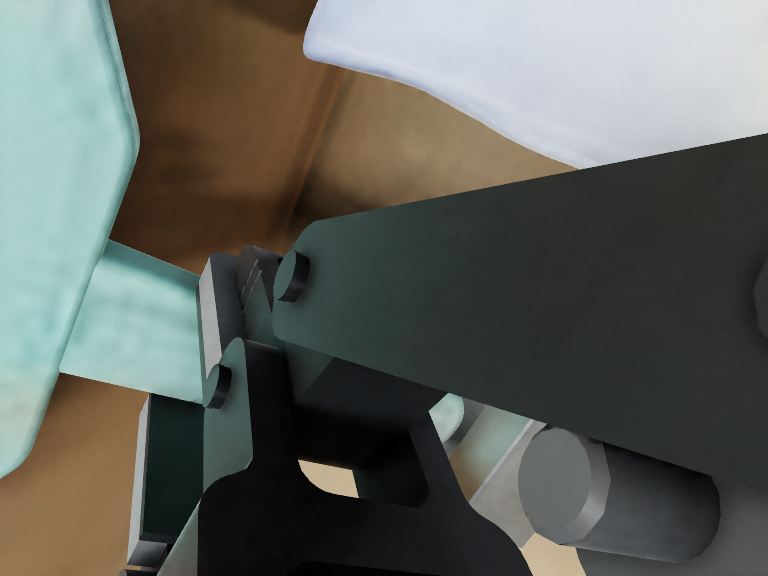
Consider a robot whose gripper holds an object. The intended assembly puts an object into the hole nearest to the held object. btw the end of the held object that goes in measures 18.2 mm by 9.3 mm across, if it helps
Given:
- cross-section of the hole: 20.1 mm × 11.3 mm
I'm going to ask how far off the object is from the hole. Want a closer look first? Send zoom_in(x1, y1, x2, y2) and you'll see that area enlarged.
zoom_in(390, 330, 560, 500)
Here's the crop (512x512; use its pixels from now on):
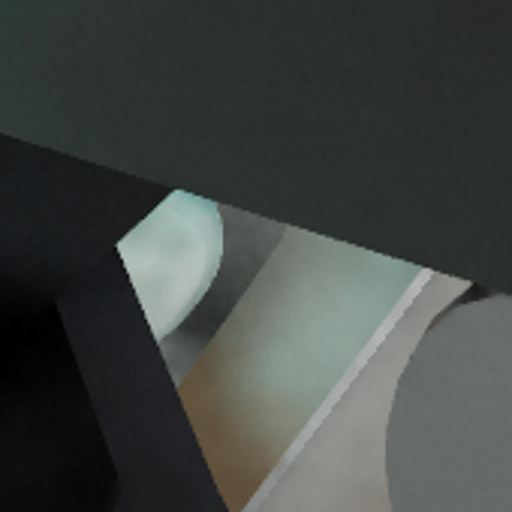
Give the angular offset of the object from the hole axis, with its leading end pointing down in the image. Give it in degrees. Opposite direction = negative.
+2
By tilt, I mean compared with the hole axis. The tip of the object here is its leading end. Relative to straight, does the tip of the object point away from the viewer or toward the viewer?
away
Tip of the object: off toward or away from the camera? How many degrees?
Away, 2°
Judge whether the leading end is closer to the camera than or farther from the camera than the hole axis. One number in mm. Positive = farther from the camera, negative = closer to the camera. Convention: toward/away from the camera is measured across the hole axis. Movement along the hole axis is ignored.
-2.2
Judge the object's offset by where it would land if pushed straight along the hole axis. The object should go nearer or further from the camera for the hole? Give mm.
Further, 2.2 mm.
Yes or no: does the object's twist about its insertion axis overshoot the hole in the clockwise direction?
No
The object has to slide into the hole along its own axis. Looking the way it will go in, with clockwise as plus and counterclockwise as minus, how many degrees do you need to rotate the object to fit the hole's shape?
+4°
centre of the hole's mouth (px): [202, 266]
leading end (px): [187, 266]
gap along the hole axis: 2.8 mm
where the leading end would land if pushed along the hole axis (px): [217, 274]
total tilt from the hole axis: 3°
